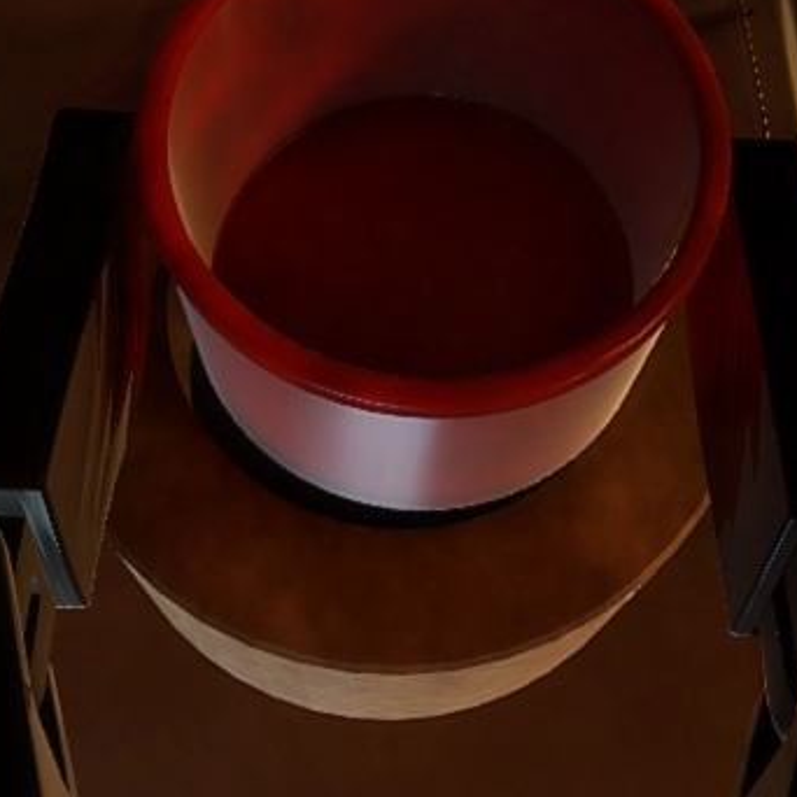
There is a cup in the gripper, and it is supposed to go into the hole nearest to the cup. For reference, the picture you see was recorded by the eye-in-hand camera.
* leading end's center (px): [423, 285]
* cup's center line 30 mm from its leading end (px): [435, 152]
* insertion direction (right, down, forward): [-0.08, 0.46, 0.88]
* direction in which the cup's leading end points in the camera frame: [-0.08, 0.48, 0.88]

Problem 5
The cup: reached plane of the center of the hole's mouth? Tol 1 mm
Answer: yes
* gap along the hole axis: 1 mm
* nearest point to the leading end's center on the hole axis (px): [404, 291]
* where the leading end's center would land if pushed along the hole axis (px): [423, 288]

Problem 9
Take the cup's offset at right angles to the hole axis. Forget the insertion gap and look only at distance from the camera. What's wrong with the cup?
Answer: Too far from the camera.

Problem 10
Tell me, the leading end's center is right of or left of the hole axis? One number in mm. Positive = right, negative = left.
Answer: 2

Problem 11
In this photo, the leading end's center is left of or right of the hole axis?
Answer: right
